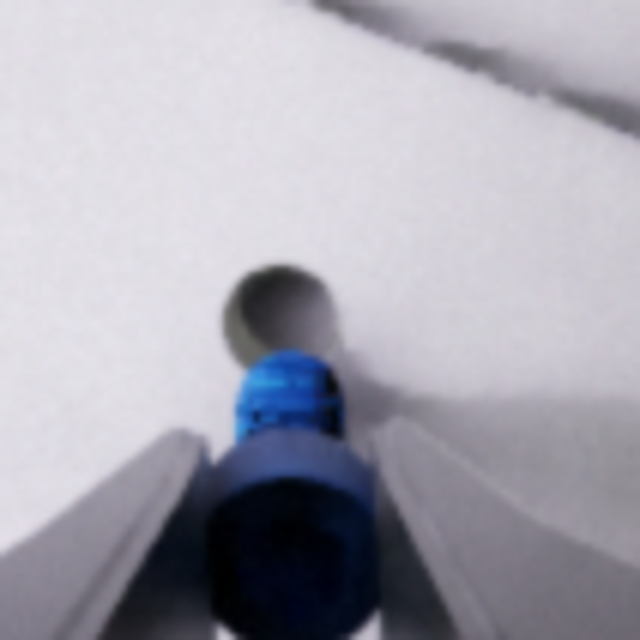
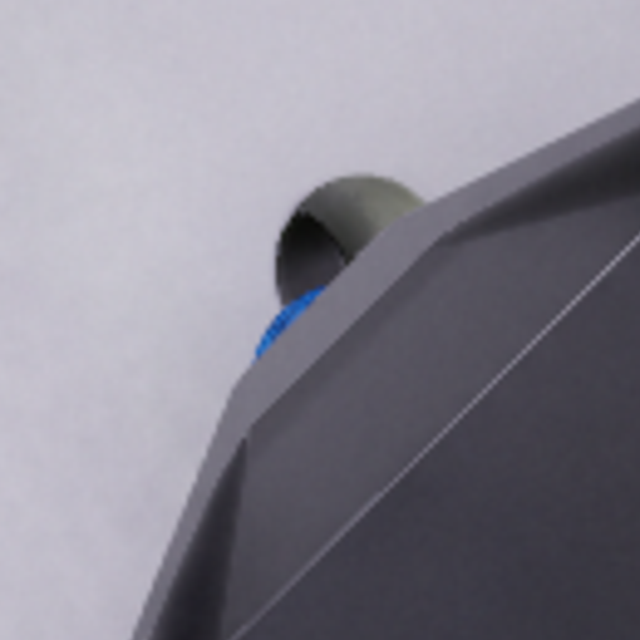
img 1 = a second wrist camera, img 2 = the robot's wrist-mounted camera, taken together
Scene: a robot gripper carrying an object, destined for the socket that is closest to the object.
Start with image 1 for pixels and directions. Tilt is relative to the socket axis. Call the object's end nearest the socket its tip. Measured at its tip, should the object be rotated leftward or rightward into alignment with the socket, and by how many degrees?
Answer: Rightward, 3°
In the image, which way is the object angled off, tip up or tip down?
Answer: Tip up
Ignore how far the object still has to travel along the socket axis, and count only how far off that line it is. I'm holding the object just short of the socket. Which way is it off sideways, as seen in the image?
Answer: Right.
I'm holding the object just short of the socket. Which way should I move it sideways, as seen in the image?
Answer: Left.
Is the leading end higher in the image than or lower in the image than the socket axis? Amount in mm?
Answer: lower, 5.5 mm
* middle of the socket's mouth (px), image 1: (281, 324)
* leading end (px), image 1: (290, 398)
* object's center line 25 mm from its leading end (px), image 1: (289, 544)
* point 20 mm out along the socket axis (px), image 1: (262, 366)
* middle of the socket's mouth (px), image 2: (367, 270)
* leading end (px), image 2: (331, 368)
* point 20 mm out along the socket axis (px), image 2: (535, 237)
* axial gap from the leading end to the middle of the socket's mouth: 1.9 mm
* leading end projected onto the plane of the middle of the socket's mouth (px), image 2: (317, 370)
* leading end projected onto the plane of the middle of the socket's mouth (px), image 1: (291, 393)
